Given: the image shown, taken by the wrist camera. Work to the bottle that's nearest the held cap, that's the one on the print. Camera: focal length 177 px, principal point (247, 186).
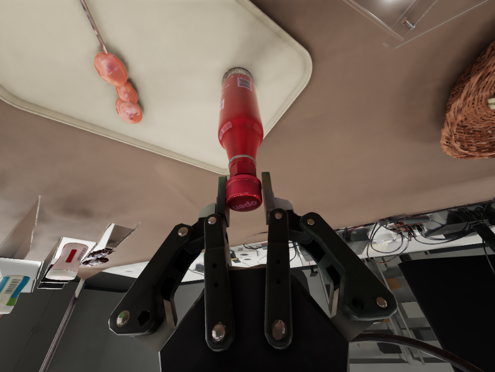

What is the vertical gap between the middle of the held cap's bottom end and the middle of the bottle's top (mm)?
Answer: 7
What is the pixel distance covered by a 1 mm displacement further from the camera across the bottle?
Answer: 0.7
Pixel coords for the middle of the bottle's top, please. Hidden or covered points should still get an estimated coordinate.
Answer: (243, 181)
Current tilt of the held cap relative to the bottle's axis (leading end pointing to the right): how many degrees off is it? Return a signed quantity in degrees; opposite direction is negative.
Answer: 1
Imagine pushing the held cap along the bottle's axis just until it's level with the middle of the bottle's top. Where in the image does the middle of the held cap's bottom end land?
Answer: (243, 179)
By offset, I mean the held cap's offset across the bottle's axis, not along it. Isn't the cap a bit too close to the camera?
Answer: Yes
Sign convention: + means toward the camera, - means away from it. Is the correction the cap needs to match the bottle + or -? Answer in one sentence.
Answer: The correction is -.
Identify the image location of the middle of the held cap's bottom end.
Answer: (243, 185)
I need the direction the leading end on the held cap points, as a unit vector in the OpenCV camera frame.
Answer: [-0.04, -0.80, 0.59]
